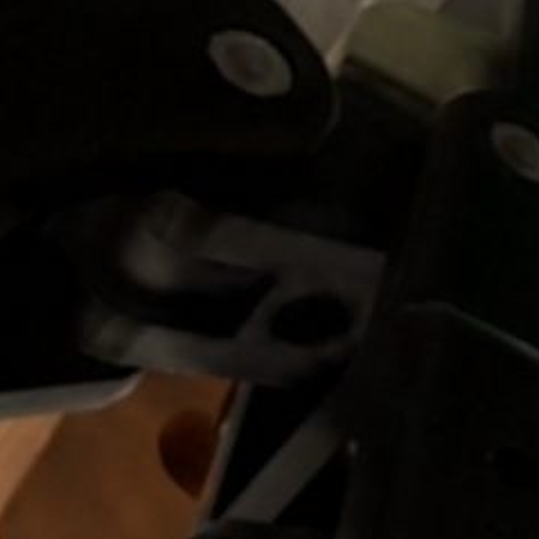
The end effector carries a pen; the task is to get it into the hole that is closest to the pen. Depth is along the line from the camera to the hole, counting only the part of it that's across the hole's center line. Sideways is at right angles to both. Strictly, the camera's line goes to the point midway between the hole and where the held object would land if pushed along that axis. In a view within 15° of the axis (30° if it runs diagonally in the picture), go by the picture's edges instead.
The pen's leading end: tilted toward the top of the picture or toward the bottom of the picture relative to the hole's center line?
down

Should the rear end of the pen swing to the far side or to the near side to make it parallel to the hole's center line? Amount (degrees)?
2° to the far side

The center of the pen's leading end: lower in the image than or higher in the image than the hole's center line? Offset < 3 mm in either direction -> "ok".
ok

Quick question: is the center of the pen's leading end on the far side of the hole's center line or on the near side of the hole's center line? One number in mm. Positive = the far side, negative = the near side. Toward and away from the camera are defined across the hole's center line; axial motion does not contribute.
2.9

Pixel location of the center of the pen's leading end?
(225, 431)

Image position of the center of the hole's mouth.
(199, 455)

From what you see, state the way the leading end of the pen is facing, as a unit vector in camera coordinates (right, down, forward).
[-0.55, 0.59, 0.59]

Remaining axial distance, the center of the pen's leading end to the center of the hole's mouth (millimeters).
2.5 mm

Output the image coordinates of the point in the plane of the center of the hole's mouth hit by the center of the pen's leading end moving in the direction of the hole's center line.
(213, 440)
